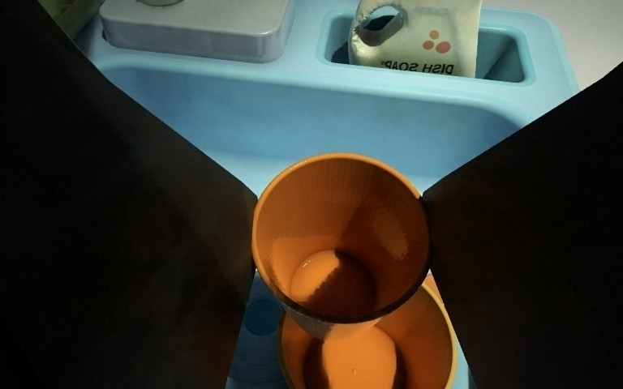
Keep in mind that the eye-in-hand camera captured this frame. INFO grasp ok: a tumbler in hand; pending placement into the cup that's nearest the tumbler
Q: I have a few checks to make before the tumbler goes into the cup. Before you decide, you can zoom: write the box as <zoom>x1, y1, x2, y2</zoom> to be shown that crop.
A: <zoom>130, 19, 500, 389</zoom>
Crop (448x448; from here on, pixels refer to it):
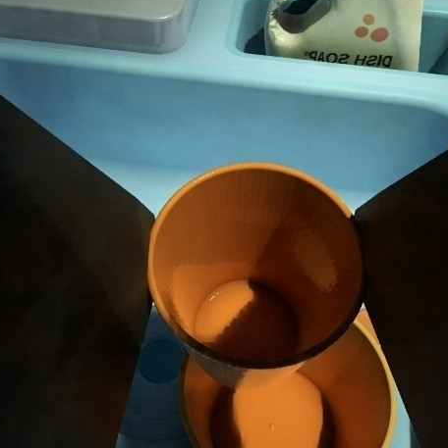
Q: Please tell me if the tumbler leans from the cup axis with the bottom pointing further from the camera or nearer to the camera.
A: Further
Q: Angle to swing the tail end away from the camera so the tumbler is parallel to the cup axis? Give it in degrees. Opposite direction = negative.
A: +8
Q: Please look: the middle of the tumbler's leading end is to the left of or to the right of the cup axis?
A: Left
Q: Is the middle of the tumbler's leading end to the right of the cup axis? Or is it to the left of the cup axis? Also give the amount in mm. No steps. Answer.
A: Left, 14 mm
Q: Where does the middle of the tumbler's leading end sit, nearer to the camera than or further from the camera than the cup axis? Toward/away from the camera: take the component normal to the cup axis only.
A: Further
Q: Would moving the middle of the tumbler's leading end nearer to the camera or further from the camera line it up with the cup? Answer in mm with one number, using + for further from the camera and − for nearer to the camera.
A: -8
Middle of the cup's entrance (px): (286, 384)
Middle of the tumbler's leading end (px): (245, 332)
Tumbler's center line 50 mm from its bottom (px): (256, 260)
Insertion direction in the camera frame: [-0.02, 0.59, 0.80]
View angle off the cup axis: 20°
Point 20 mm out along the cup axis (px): (296, 356)
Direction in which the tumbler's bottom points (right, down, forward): [0.00, 0.47, 0.88]
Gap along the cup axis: 7 mm
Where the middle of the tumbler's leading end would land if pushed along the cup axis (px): (244, 342)
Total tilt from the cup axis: 8°
